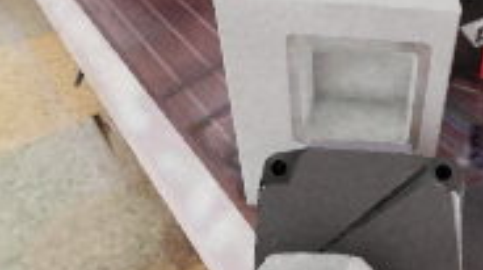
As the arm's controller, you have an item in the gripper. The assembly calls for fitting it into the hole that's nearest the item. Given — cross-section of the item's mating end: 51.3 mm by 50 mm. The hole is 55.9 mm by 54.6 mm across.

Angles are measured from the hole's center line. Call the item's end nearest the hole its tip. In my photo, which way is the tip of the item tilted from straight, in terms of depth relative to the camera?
Toward the camera
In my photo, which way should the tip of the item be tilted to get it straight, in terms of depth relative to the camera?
Away from the camera
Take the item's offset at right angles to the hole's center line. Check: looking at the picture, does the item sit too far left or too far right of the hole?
Too far right
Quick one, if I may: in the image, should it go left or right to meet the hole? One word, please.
left
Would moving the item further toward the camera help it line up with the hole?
Yes
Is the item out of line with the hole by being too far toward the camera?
No
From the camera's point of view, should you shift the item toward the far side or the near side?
The near side
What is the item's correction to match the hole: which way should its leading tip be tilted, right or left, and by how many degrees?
Right, 4 degrees
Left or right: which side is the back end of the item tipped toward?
Right
